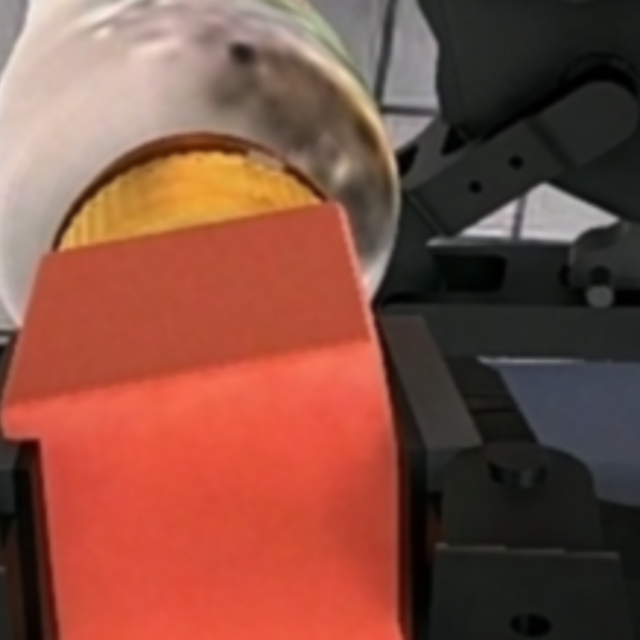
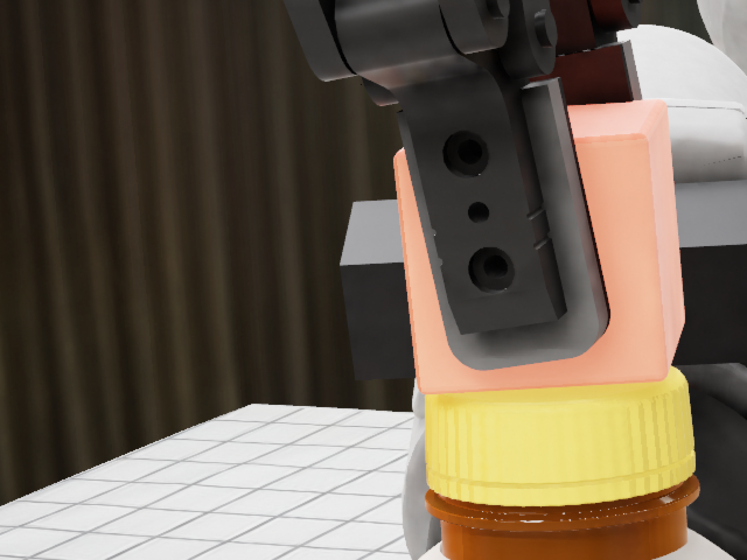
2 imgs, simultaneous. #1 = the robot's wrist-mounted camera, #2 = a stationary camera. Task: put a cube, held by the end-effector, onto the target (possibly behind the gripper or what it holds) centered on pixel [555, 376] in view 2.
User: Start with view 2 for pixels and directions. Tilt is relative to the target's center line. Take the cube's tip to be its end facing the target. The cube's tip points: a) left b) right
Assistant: b
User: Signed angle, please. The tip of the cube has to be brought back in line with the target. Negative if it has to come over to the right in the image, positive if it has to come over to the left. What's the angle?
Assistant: 2°
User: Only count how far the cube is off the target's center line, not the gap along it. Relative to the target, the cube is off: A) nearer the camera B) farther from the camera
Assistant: B
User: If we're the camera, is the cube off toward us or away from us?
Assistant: away from us
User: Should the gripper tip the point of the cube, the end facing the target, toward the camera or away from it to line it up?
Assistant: Toward the camera
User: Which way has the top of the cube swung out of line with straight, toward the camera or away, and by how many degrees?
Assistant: Toward the camera, 3°
